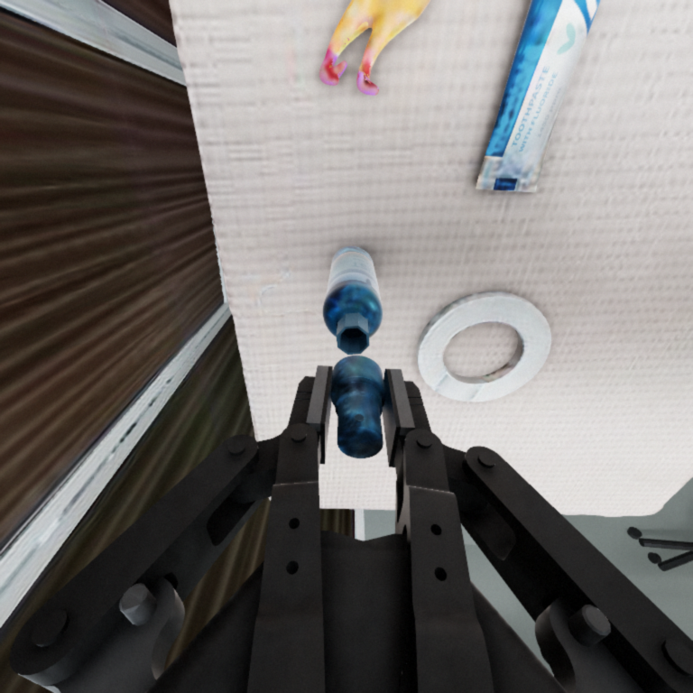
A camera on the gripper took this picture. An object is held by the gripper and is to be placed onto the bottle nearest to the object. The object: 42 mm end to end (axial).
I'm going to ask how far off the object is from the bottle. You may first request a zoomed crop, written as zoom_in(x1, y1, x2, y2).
zoom_in(250, 280, 470, 500)
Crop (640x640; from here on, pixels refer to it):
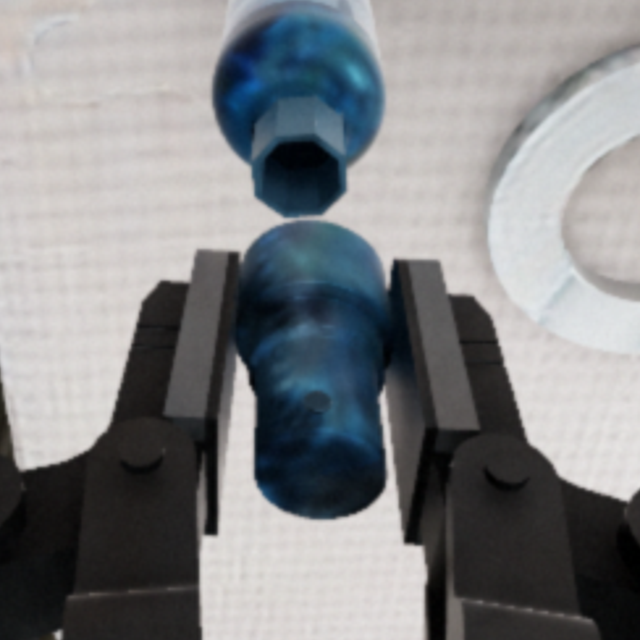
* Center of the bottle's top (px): [299, 178]
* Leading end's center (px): [312, 276]
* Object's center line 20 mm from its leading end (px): [312, 359]
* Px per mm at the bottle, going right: 5.3
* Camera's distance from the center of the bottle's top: 16.6 cm
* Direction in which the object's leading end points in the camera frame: [0.03, -0.54, 0.84]
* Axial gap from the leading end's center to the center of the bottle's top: 24 mm
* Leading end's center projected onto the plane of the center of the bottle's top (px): [311, 201]
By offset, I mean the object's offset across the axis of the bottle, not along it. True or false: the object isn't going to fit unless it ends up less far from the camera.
True
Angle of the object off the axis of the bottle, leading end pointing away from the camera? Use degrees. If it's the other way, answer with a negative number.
-1.3
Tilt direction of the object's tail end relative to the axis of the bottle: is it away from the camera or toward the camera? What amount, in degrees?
1.3° away
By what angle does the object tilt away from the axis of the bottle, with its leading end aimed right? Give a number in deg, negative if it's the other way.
0.7
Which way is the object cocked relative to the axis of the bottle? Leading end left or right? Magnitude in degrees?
0.7° right
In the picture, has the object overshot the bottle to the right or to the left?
It has overshot to the right.
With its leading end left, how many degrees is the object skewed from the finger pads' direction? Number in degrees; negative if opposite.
-0.4
